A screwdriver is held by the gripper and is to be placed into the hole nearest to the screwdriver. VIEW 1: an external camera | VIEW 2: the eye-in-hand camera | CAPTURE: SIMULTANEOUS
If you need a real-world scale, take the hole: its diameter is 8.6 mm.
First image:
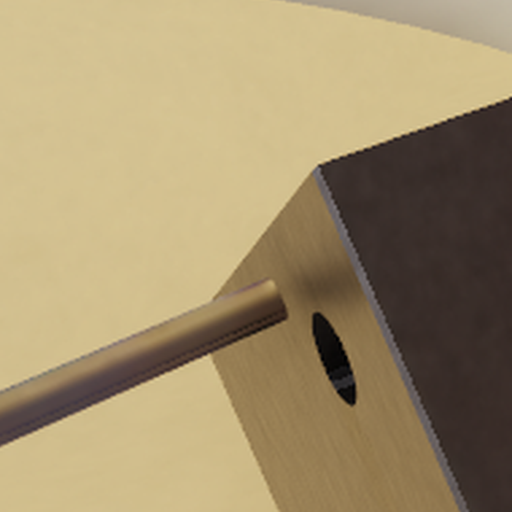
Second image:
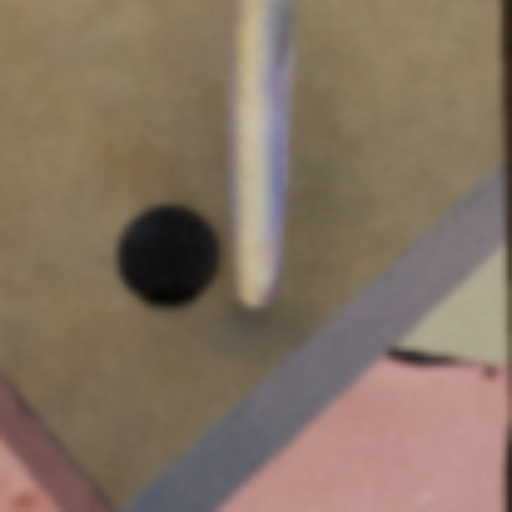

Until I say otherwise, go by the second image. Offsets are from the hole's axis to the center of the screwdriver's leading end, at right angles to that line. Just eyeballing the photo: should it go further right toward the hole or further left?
It should go further left.
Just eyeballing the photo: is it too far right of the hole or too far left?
It's too far right.
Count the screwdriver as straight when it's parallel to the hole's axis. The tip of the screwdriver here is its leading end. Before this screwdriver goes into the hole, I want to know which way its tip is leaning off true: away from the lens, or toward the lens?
Toward the lens
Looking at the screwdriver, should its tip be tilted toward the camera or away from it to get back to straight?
away
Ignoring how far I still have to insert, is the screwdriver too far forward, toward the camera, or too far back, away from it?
It's too far forward.
